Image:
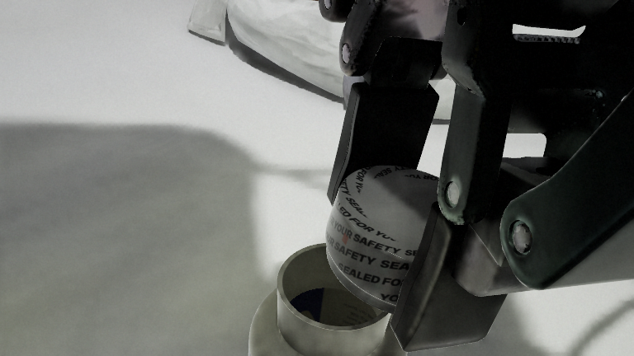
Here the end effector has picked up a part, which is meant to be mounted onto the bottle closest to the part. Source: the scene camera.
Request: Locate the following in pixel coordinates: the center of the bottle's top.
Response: [337, 282]
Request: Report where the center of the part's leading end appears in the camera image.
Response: [396, 264]
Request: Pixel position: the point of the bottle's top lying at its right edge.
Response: [397, 295]
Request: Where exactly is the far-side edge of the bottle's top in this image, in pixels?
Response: [346, 243]
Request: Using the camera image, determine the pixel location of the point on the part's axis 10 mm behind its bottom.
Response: [409, 234]
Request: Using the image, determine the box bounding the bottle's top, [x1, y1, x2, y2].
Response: [277, 242, 396, 329]
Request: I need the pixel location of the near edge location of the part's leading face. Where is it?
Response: [390, 315]
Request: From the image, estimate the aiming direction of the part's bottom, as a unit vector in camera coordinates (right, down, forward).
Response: [-0.23, 0.81, 0.54]
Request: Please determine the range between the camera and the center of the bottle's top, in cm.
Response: 17.6 cm
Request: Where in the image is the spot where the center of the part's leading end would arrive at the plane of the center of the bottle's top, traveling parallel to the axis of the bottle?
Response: [387, 302]
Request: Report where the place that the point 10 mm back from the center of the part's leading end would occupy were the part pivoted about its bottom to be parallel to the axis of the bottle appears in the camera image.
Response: [403, 234]
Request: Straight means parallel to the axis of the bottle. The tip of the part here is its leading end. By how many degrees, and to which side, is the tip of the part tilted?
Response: 8° to the left
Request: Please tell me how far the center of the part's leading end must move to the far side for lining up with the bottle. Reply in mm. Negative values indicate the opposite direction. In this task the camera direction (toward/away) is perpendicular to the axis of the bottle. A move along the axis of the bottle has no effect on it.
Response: 3.3
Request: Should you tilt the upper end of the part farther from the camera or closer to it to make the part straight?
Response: closer
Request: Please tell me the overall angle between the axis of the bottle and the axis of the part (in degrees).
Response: 9
